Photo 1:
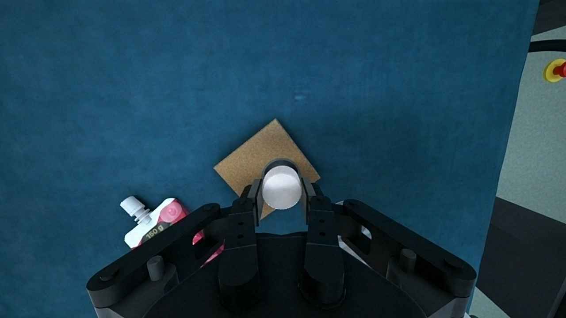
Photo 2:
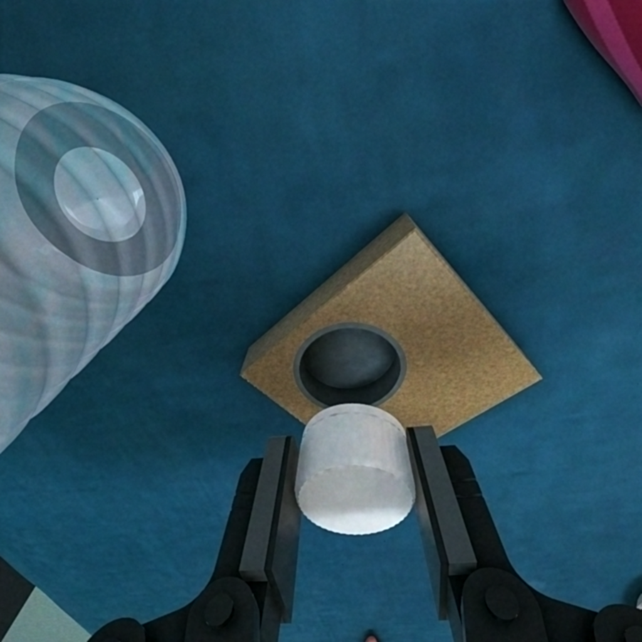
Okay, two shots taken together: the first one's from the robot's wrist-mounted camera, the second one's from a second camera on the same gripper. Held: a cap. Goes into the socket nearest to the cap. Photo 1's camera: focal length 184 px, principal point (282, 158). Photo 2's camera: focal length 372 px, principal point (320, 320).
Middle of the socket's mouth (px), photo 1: (281, 176)
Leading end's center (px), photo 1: (281, 182)
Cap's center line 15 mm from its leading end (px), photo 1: (281, 189)
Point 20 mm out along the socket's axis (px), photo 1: (281, 184)
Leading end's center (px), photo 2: (353, 441)
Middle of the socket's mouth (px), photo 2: (349, 371)
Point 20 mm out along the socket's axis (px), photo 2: (351, 409)
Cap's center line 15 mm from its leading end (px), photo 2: (354, 484)
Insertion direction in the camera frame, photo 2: [0.03, -0.50, 0.86]
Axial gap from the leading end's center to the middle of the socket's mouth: 29 mm
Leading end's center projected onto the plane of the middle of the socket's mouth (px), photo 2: (349, 382)
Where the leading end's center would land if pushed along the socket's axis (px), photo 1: (281, 172)
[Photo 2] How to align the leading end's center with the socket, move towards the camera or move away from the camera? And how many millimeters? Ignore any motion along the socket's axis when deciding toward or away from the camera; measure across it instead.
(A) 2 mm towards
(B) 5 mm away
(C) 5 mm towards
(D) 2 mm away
C
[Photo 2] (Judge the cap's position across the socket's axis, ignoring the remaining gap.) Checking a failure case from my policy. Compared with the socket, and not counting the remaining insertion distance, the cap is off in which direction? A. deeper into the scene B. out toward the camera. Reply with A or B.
A
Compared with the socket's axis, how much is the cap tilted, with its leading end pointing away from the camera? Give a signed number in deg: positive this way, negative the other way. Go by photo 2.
0
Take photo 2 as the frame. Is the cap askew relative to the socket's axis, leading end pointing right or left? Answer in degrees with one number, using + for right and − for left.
1
